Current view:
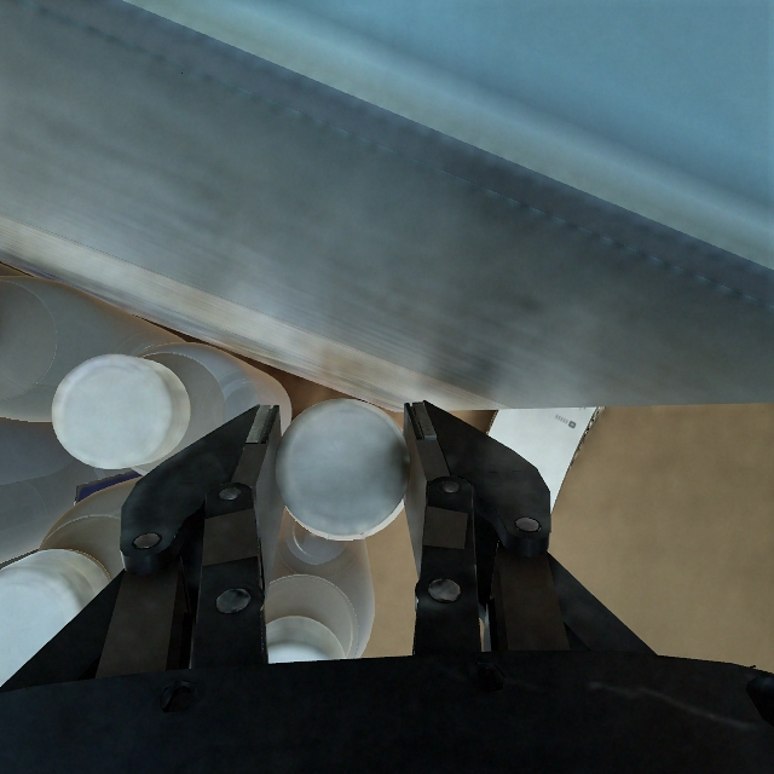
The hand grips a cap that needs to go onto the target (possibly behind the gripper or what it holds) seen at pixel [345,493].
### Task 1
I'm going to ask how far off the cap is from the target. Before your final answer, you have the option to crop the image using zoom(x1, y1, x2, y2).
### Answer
zoom(240, 360, 460, 580)
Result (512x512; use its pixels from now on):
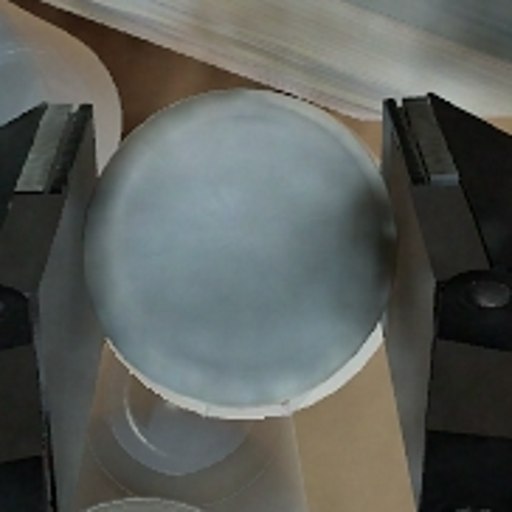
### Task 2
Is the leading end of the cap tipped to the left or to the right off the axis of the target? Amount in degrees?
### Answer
0°
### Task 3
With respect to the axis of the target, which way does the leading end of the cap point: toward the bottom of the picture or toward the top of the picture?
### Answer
Down
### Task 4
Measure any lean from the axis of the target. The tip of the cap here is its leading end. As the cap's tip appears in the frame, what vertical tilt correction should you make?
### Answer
Tip tilted up
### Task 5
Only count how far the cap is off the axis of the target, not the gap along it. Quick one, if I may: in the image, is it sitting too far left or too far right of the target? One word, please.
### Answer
left
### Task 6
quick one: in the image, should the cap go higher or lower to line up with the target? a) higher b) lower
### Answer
b
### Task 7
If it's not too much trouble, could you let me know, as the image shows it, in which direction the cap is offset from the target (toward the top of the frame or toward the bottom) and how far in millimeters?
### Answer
Toward the top of the frame, 7.2 mm
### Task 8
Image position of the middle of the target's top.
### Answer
[247, 310]
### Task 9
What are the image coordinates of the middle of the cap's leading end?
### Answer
[242, 259]
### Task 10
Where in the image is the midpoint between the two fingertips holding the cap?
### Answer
[242, 218]
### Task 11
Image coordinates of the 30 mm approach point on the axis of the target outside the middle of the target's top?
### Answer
[248, 360]
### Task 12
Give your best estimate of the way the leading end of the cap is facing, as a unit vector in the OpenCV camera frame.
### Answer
[-0.08, 0.28, 0.96]
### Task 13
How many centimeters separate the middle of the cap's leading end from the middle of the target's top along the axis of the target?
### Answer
Unclear from nearly end-on: probably 0.10 to 1.60 cm. A look from the side would help.
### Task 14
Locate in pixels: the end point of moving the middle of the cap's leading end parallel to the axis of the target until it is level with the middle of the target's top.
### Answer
[242, 250]
